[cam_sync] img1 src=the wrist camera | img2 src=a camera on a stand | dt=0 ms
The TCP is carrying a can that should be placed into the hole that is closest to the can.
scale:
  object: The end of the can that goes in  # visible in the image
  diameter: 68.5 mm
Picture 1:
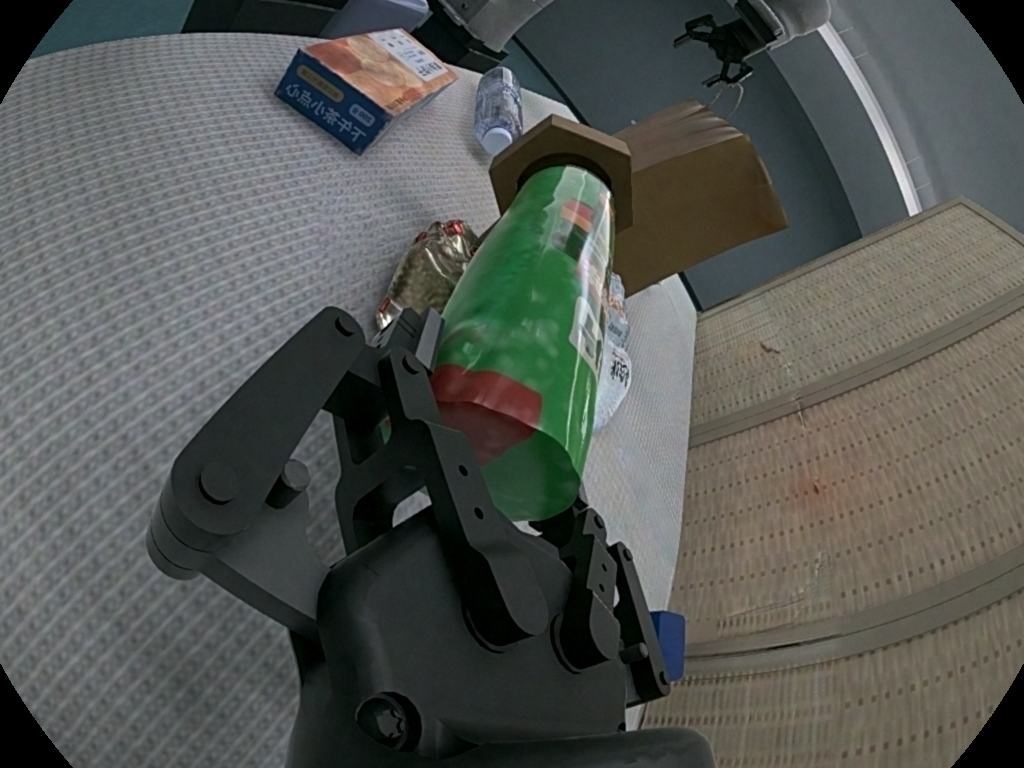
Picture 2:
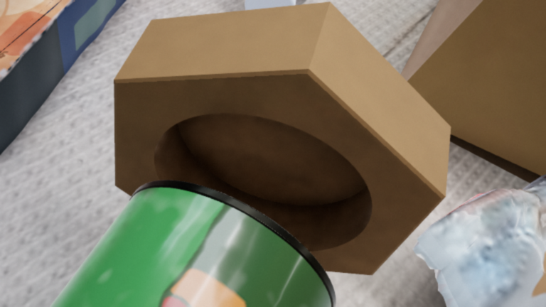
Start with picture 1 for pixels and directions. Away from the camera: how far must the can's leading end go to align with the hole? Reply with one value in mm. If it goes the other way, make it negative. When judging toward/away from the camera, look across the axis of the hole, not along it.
+3.4
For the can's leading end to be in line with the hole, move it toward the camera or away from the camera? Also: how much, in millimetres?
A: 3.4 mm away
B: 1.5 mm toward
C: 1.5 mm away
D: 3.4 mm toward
A
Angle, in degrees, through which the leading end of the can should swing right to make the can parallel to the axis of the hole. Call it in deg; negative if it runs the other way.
-8
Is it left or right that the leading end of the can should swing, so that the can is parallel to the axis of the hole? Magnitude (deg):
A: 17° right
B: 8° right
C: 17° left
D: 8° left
D
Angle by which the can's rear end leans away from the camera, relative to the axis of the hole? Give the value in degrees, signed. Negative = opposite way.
-8
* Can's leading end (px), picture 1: [565, 211]
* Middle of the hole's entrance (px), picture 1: [564, 197]
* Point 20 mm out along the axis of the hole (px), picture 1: [564, 210]
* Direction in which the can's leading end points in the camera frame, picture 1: [0.24, -0.71, 0.66]
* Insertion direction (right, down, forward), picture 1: [0.09, -0.81, 0.58]
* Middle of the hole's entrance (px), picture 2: [259, 192]
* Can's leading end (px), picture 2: [229, 258]
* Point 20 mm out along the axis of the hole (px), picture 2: [243, 243]
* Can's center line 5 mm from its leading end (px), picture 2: [221, 272]
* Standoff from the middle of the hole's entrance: 27.5 mm
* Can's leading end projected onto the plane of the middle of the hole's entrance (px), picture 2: [254, 185]
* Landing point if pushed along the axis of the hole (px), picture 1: [564, 193]
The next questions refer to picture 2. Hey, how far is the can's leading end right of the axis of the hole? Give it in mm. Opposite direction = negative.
-2.4
